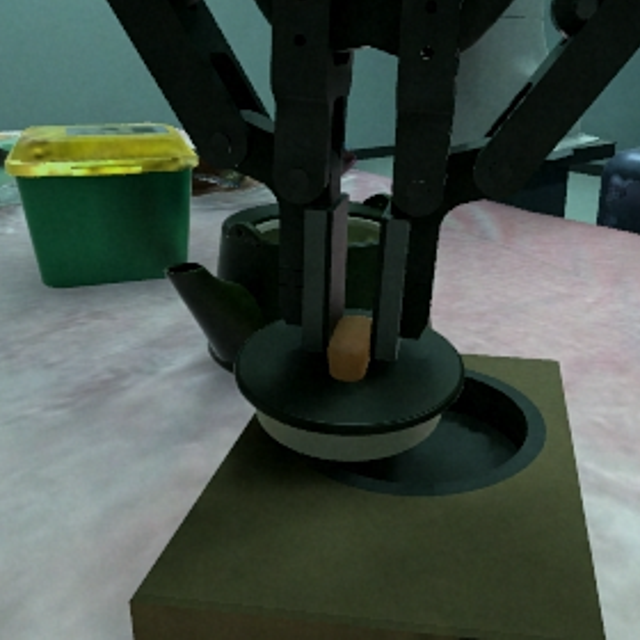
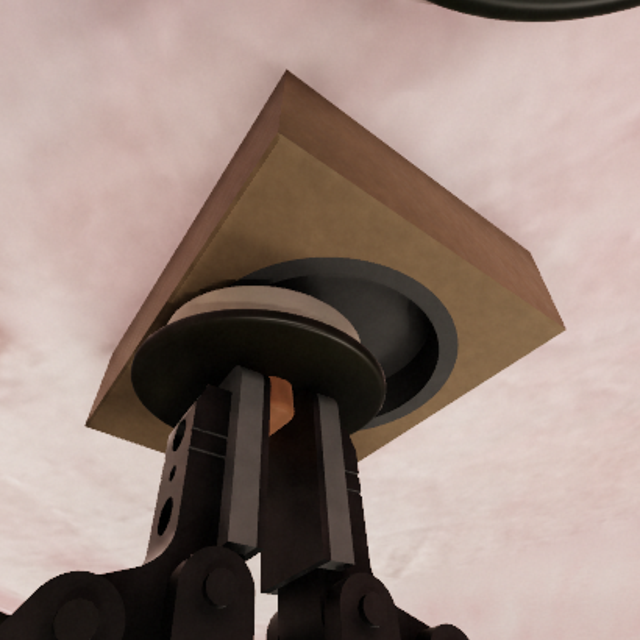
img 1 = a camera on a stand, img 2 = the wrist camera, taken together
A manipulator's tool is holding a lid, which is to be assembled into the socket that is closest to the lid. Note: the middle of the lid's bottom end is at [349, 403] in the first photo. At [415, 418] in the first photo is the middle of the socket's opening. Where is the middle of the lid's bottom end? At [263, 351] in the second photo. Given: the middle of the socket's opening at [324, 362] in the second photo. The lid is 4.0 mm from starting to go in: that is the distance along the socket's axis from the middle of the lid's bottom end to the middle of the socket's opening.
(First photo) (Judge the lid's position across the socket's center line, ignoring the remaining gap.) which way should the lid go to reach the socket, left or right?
right
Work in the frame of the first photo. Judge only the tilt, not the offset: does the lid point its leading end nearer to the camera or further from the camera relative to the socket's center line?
Further
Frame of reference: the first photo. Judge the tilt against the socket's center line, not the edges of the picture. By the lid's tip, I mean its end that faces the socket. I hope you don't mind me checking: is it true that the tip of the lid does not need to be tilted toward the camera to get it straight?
No
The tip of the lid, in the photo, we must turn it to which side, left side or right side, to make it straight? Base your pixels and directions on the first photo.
right
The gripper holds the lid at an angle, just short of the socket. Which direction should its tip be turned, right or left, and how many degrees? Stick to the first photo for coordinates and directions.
Right, 3 degrees
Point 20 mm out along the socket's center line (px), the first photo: [417, 349]
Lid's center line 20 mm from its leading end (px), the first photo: [352, 337]
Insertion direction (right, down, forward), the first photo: [-0.03, 0.95, 0.31]
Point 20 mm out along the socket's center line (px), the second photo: [325, 424]
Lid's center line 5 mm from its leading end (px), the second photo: [262, 368]
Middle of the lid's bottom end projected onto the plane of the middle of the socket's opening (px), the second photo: [264, 340]
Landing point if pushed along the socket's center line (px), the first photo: [349, 416]
